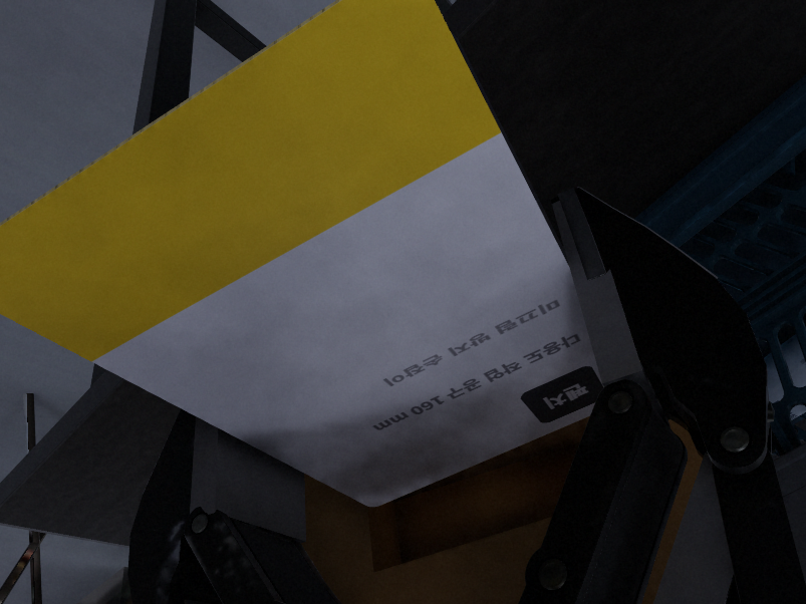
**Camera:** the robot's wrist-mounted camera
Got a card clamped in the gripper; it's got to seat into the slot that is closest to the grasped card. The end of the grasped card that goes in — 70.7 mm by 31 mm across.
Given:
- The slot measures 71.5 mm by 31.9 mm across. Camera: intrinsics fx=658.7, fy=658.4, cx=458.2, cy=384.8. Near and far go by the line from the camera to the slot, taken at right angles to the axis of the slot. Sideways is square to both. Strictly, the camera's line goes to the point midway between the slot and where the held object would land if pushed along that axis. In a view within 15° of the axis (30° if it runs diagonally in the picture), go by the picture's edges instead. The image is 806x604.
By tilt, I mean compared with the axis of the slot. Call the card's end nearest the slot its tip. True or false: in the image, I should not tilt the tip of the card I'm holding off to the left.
False

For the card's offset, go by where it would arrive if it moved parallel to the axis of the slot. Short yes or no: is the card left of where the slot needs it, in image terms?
No

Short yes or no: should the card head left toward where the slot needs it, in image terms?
Yes

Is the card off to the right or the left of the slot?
It's off to the right.

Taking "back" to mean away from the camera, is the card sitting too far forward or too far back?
too far back

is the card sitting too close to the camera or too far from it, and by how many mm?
too far from the camera, 7.6 mm
